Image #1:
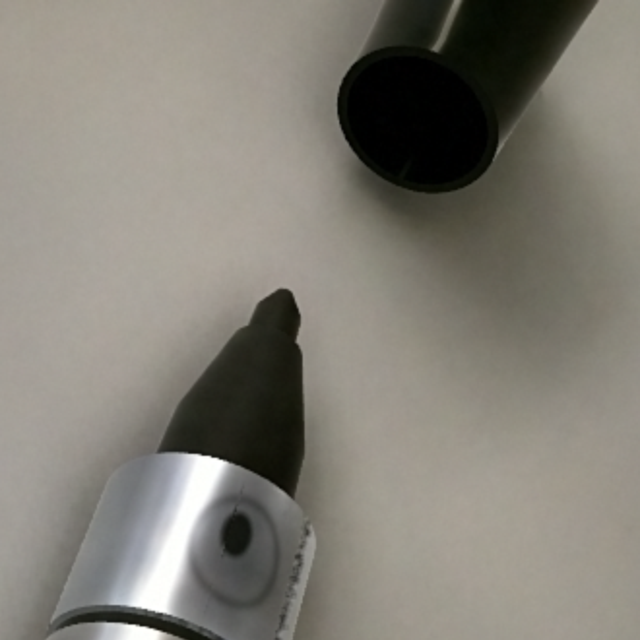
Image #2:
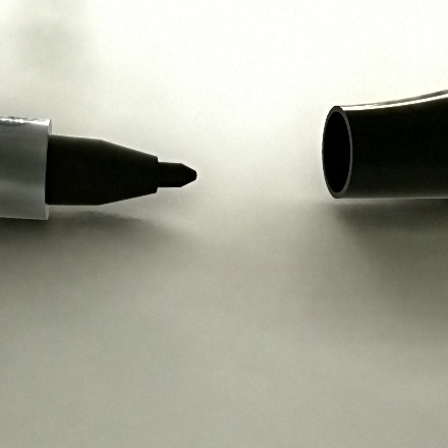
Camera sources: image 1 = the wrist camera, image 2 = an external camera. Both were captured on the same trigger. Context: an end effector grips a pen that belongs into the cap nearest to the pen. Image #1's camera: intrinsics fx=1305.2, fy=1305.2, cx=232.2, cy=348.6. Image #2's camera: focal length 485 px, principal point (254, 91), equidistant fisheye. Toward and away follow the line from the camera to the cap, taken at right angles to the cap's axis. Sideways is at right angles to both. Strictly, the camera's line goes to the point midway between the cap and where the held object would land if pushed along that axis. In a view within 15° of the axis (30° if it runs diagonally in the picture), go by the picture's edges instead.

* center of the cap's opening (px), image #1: (416, 122)
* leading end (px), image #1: (285, 292)
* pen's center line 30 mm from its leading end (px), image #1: (184, 596)
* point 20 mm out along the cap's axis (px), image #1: (331, 254)
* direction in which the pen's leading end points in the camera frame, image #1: [0.25, -0.71, 0.65]
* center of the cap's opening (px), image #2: (336, 152)
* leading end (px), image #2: (197, 175)
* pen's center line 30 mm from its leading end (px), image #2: (9, 166)
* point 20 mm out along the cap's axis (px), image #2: (215, 152)
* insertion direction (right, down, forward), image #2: [0.99, 0.02, 0.16]
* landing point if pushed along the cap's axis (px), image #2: (332, 173)
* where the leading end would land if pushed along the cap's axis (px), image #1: (385, 141)
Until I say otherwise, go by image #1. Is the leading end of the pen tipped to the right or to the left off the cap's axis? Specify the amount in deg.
left, 11°
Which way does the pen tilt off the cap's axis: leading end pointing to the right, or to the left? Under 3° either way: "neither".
left
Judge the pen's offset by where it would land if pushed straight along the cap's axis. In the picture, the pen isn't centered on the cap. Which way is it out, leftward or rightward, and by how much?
Leftward, 1.5 mm
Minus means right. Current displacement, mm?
1.5 mm
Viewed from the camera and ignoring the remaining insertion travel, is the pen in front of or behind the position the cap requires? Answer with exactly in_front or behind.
behind
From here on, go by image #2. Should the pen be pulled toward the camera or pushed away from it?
pulled
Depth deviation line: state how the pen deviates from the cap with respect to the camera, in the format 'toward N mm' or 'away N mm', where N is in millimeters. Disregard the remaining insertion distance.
away 1.9 mm
